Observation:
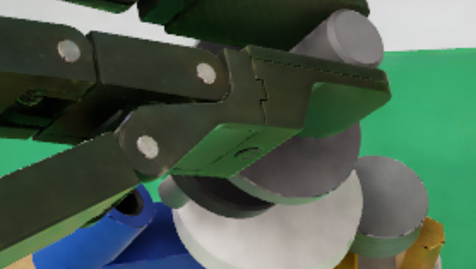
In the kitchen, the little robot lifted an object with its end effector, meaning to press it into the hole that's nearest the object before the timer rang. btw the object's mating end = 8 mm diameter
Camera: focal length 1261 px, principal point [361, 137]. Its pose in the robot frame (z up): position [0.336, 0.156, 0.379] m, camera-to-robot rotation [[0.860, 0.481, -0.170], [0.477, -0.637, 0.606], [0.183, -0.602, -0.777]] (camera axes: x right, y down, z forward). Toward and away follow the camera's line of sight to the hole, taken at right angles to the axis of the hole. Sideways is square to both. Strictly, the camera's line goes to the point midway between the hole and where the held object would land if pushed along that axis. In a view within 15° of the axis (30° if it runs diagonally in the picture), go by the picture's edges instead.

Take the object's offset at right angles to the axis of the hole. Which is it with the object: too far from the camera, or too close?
Too far from the camera, 6 mm.

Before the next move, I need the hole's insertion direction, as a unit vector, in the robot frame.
[-0.33, -0.34, -0.88]

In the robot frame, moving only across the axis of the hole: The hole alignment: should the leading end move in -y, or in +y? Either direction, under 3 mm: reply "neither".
-y

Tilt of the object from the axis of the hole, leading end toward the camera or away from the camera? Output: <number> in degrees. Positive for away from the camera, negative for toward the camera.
13

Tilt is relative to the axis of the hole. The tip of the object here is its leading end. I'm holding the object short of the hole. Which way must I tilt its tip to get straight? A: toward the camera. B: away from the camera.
A

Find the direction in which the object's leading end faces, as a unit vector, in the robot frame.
[-0.41, -0.13, -0.90]

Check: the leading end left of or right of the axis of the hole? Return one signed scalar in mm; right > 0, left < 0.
8

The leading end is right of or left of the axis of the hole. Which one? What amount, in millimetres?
right, 8 mm

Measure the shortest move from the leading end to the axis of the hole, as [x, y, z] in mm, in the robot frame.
[-6.7, -5.4, 4.6]

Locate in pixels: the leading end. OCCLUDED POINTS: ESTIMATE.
[171, 195]

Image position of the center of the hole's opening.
[124, 198]

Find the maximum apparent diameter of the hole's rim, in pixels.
37 px

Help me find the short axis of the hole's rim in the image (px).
24 px

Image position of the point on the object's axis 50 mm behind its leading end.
[281, 102]

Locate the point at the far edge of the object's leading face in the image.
[180, 185]

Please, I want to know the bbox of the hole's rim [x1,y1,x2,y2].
[108, 183, 140, 213]

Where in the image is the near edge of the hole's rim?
[116, 207]

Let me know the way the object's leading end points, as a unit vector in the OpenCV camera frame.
[-0.58, 0.43, 0.69]

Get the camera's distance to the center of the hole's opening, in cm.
30.9 cm

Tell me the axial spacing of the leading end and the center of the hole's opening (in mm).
5 mm

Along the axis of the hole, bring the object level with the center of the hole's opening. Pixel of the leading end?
[159, 207]

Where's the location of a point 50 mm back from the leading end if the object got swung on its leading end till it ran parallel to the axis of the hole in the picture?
[290, 67]
